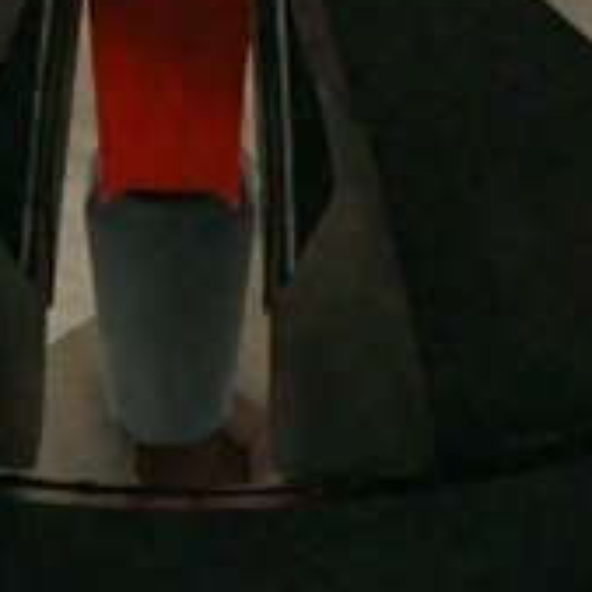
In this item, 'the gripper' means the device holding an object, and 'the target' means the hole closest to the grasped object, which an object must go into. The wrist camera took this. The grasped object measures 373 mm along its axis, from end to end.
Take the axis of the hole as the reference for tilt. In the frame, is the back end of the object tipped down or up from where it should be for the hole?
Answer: up

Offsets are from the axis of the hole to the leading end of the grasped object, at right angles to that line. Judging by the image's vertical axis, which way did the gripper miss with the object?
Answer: Up

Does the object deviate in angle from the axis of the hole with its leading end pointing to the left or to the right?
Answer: right

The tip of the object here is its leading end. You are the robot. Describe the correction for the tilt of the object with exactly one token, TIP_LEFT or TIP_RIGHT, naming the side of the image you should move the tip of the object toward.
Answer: TIP_LEFT

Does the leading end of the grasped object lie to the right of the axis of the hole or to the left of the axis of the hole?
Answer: left

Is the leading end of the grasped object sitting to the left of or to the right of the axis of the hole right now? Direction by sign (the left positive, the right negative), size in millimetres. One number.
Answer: 6.4
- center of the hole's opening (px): (200, 454)
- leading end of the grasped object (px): (170, 396)
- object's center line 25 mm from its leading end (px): (170, 352)
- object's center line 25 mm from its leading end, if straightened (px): (178, 367)
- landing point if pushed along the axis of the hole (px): (169, 402)
